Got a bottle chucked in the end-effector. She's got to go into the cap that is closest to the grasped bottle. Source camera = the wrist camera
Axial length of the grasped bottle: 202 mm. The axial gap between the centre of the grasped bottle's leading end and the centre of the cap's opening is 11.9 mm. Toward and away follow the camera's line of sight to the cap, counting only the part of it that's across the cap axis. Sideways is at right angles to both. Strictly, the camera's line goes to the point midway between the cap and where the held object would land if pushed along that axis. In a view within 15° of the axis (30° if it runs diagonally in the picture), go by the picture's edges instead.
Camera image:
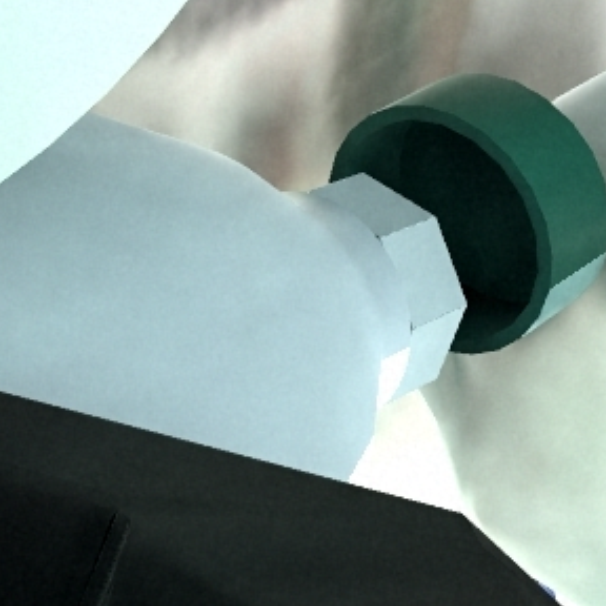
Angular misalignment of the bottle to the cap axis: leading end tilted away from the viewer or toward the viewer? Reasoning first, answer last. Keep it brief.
If it were straight, the bottle would be seen about 46° from end-on
It's seen about 39° from end-on
Its tail end leans 46 - 39 = 7° toward the viewer, so its leading end points away from the viewer
Answer: Away

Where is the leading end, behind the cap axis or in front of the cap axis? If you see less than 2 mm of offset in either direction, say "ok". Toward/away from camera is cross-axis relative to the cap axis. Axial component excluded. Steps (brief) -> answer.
Leading end at (365, 285), cap at (433, 232)
Gap along the axis ≈ 11.9 mm
Pushed straight in, it lands at (423, 250)
Its miss has a component of 18.3 px away from the viewer
Scale that way ≈ 5.76 px/mm
Offset = 18.3 / 5.76 = 3.2 mm
Answer: Behind

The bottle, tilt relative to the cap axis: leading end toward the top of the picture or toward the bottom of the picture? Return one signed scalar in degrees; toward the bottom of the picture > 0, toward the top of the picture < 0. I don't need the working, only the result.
5
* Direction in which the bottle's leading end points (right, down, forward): [0.73, -0.23, 0.65]
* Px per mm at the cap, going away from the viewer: 5.8
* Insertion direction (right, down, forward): [0.74, -0.37, 0.56]
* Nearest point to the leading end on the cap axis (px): (375, 266)
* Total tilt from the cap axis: 9°
